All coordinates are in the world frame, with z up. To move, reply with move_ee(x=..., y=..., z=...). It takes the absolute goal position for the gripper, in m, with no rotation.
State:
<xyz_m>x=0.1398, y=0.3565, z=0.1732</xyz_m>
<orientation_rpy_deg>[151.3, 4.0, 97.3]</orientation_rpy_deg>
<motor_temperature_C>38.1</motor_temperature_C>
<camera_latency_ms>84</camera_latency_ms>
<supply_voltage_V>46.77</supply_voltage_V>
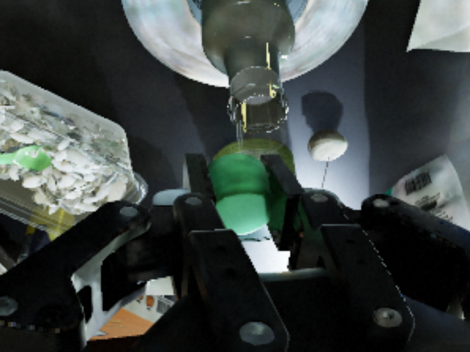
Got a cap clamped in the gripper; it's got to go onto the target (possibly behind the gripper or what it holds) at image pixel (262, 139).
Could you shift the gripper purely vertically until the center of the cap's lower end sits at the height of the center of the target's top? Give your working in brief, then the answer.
Now at x=0.1398, y=0.3565, z=0.1732
Move by x=0.0000, y=0.0000, z=-0.0149
x: 0.1398 + 0.0000 = 0.1398
y: 0.3565 + 0.0000 = 0.3565
z: 0.1732 - 0.0149 = 0.1583
Final answer: move_ee(x=0.1398, y=0.3565, z=0.1583)

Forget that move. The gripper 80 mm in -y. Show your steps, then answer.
Now at x=0.1398, y=0.3565, z=0.1732
Move by x=0.0000, y=-0.0800, z=0.0000
x: 0.1398 + 0.0000 = 0.1398
y: 0.3565 - 0.0800 = 0.2765
z: 0.1732 + 0.0000 = 0.1732
Final answer: move_ee(x=0.1398, y=0.2765, z=0.1732)

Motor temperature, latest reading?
38.1 C
